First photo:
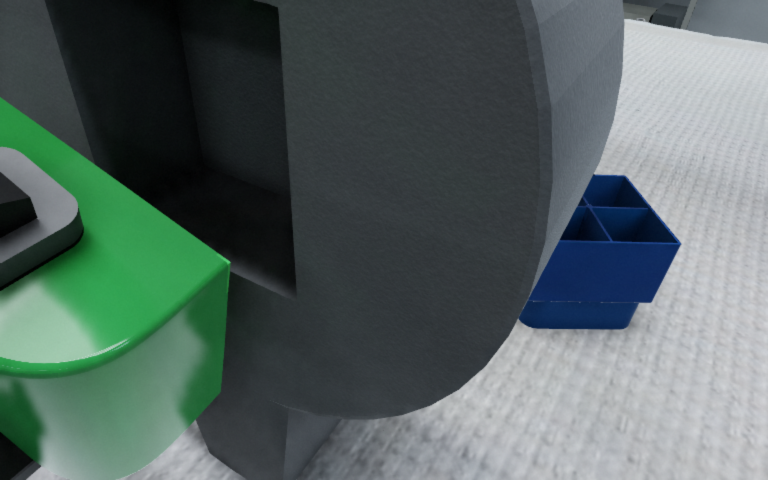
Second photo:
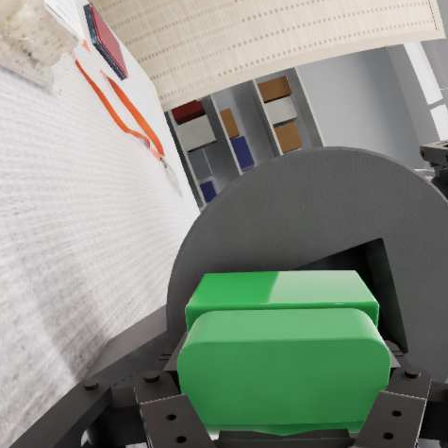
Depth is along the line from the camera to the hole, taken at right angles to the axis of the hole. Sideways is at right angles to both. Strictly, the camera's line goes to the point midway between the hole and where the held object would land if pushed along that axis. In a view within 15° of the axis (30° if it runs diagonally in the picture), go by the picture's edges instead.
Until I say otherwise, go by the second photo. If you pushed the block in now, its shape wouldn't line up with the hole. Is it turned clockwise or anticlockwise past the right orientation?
It's turned clockwise past it.
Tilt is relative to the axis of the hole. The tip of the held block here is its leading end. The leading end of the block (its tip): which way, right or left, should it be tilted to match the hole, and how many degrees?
Left, 6°
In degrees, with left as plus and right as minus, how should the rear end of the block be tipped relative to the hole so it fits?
-6°
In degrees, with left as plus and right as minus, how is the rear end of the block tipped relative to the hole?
+6°
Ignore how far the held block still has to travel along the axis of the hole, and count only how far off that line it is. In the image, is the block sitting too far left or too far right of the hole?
Left
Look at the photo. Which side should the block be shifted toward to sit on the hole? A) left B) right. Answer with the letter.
B
